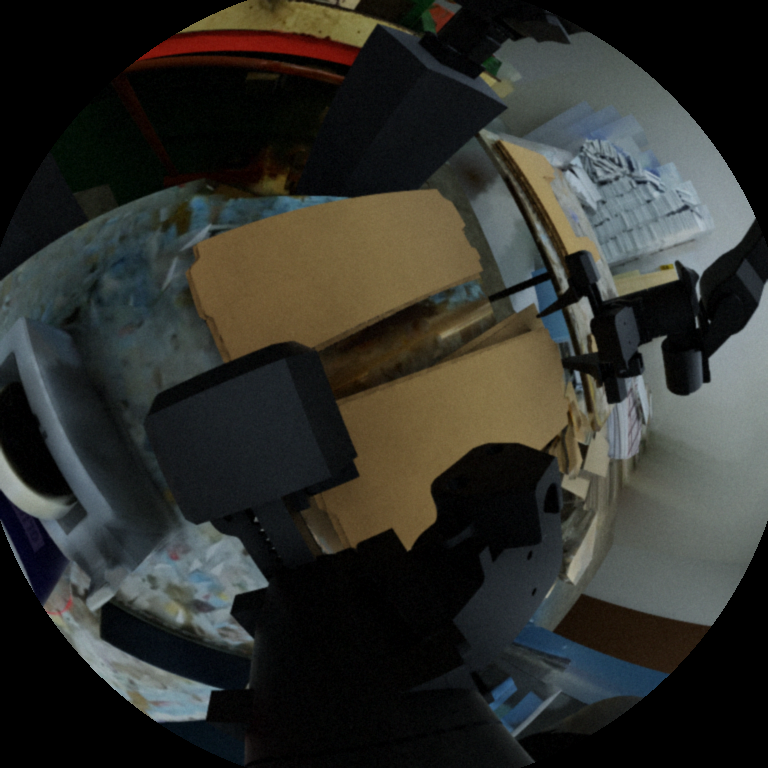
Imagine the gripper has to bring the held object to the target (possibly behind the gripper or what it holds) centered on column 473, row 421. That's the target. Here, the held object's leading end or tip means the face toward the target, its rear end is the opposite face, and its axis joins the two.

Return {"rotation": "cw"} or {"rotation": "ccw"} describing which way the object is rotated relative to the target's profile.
{"rotation": "cw"}
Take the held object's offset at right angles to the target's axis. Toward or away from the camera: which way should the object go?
Away from the camera
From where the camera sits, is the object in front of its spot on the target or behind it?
in front
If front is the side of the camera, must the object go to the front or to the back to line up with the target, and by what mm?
To the back, 10 mm.
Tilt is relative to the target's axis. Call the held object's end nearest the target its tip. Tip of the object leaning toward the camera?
No
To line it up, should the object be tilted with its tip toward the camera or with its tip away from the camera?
Tilt it 1.8° with its tip toward the camera.
